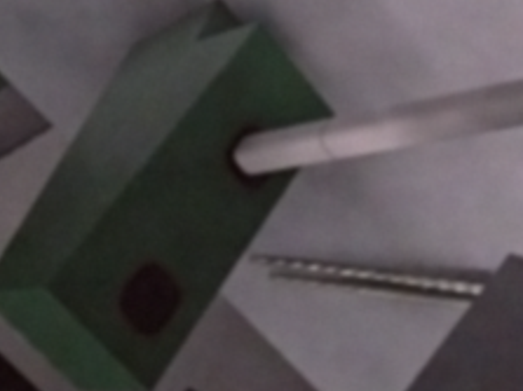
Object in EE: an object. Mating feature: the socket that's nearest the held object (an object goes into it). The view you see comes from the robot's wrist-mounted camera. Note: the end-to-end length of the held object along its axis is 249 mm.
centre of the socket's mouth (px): (252, 157)
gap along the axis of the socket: 4 mm
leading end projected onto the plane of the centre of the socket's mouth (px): (236, 157)
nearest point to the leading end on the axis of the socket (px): (263, 155)
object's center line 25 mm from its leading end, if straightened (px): (326, 140)
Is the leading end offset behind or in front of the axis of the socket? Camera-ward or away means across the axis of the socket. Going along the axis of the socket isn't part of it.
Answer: in front
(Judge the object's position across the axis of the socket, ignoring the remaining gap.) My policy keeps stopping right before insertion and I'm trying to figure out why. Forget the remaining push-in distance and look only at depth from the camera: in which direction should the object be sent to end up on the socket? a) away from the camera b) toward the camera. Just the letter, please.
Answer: a
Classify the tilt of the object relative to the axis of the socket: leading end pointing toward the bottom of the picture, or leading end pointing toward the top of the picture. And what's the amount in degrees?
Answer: 0°
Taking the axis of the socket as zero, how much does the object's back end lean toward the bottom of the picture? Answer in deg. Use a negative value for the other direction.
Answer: 0
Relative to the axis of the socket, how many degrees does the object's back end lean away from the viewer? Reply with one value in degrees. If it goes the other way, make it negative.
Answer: 2
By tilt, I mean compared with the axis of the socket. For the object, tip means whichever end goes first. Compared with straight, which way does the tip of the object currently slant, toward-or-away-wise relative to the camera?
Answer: Toward the camera
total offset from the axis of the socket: 4 mm
